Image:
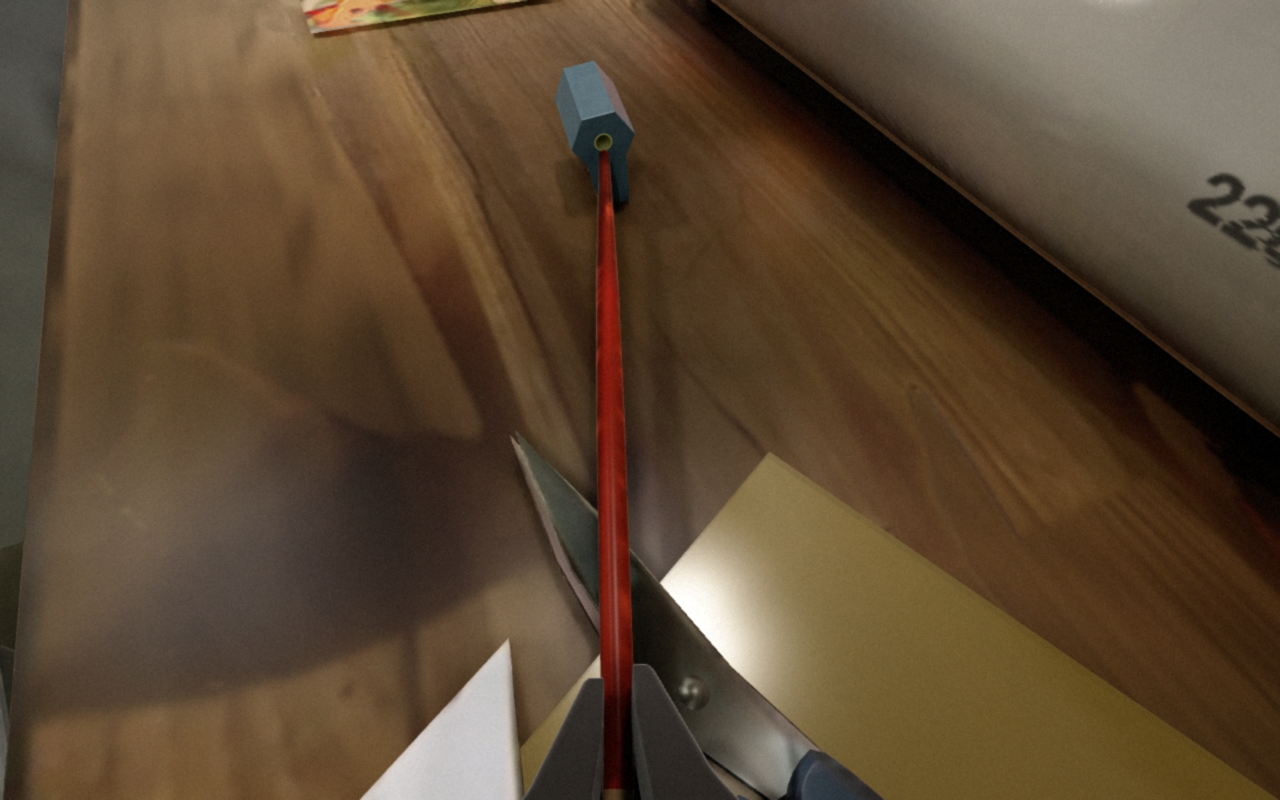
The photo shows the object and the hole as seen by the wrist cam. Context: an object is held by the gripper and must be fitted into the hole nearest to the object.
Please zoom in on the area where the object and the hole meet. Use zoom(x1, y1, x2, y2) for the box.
zoom(570, 100, 670, 200)
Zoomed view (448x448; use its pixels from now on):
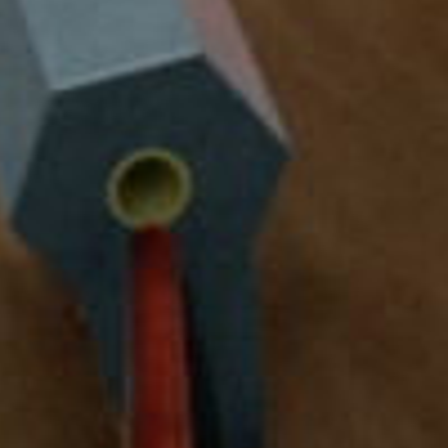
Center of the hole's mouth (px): [149, 189]
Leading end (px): [152, 239]
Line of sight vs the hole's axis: 34 degrees
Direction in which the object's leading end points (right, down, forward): [-0.04, -0.82, 0.58]
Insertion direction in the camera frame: [-0.24, -0.79, 0.56]
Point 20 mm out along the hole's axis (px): [209, 351]
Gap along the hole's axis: 2.1 mm
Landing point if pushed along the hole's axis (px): [146, 223]
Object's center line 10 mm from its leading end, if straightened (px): [181, 318]
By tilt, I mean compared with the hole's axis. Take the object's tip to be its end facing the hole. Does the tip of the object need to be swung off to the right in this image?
No.
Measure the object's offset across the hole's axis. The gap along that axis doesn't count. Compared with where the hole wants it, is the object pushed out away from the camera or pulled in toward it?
Pushed out
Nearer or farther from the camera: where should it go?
nearer
